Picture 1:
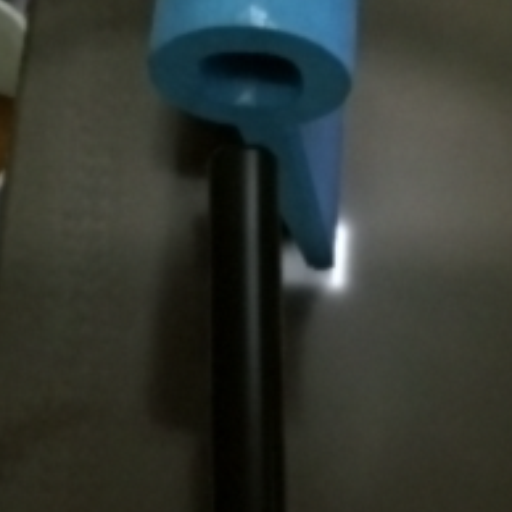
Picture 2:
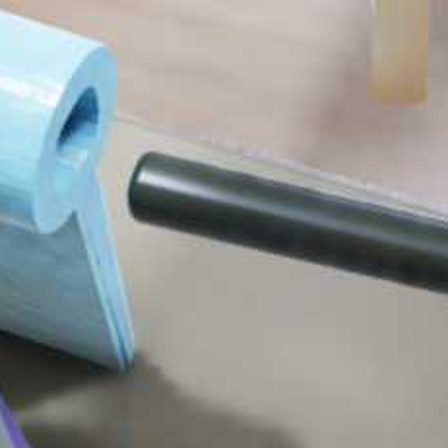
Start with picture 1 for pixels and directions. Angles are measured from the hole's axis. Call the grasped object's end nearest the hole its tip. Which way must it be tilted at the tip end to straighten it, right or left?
right
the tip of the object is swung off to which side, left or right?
left
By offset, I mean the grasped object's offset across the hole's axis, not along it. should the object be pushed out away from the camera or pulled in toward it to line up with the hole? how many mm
pulled in toward the camera, 5 mm
